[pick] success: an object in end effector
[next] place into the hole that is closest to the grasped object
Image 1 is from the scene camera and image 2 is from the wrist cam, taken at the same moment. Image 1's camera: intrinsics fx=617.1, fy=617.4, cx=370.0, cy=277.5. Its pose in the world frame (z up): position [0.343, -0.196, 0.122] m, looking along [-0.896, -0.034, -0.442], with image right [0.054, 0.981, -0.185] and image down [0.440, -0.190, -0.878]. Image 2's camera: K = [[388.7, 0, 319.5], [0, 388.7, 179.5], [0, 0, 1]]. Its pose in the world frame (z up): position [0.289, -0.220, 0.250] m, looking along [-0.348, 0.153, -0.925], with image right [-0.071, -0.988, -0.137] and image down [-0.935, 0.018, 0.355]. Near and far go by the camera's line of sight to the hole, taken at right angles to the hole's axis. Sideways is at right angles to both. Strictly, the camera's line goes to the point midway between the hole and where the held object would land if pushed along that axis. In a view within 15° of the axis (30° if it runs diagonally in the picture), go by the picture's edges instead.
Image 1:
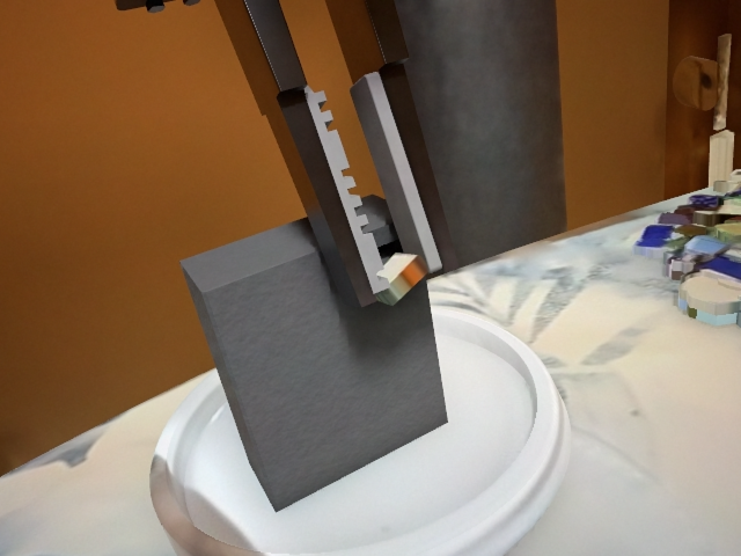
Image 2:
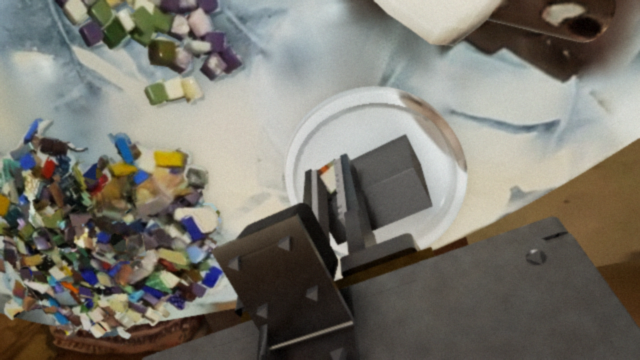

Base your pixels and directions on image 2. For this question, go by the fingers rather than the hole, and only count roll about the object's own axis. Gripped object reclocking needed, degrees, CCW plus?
-22°
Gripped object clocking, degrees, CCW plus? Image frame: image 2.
+22°
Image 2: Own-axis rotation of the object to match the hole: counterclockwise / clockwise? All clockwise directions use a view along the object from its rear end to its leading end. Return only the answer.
Clockwise
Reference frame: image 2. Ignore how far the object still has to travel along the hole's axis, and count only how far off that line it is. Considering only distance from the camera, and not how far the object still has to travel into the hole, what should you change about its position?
Move it closer to the camera
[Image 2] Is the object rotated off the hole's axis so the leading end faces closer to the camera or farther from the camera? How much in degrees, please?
Farther, 17 degrees
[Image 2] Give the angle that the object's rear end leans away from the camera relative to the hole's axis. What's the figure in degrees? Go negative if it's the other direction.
-17
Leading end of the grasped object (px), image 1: (383, 275)
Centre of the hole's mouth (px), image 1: (381, 255)
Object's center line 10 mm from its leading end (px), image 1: (399, 278)
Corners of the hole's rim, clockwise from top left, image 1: (356, 255), (401, 237), (404, 255), (360, 273)
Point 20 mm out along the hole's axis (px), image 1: (426, 282)
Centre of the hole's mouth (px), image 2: (337, 196)
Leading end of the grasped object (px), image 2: (338, 186)
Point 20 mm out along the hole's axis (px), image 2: (319, 164)
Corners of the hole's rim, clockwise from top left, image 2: (327, 199), (348, 190), (347, 193), (326, 202)
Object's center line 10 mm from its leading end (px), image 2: (330, 172)
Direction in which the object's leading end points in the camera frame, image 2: [0.44, 0.73, 0.52]
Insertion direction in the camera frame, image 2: [0.48, 0.84, 0.25]
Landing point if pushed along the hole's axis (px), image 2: (341, 192)
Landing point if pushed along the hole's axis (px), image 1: (375, 270)
